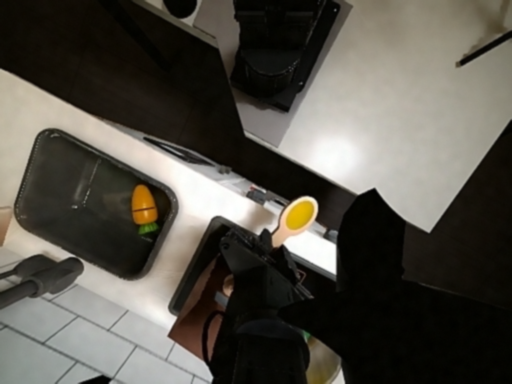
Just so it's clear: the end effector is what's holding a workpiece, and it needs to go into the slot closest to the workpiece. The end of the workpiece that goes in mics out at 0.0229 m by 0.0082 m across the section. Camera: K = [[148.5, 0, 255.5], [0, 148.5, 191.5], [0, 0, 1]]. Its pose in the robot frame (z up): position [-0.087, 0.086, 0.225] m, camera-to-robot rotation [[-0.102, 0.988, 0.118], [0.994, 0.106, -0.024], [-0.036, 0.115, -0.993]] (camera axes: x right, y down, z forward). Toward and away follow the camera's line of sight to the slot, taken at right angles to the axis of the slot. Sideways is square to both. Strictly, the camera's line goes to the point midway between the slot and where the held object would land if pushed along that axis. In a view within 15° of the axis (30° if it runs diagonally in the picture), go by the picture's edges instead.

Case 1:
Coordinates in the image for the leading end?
[226, 292]
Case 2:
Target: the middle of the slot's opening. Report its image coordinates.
[225, 301]
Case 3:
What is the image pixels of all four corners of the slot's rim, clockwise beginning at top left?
[217, 291], [234, 304], [233, 313], [214, 299]
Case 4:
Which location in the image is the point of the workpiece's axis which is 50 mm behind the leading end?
[254, 261]
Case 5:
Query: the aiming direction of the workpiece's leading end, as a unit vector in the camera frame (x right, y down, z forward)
[-0.67, 0.74, 0.02]
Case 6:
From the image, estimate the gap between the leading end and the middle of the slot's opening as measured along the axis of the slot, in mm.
1.8 mm
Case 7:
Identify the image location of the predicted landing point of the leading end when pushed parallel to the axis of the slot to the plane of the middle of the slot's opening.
[225, 293]
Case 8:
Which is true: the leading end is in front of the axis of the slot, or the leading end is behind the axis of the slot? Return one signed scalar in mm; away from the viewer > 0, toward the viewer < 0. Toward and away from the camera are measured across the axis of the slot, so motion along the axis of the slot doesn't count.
8.9
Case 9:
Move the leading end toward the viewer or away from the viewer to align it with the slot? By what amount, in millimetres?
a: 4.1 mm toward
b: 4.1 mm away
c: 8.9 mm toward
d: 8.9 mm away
c
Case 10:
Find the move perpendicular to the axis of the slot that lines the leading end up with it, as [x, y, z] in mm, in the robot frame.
[1.4, 2.0, 10.4]
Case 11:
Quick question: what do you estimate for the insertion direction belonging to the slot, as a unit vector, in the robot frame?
[0.82, -0.57, 0.00]
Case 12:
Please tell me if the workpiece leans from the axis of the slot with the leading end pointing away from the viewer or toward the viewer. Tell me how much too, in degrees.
Toward, 5°
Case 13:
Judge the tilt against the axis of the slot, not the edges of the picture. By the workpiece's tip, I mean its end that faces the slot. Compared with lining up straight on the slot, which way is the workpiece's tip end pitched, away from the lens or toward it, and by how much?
Toward the lens, 5°
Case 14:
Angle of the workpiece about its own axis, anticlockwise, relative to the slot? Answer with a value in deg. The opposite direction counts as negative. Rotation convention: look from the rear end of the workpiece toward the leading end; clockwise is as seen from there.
1
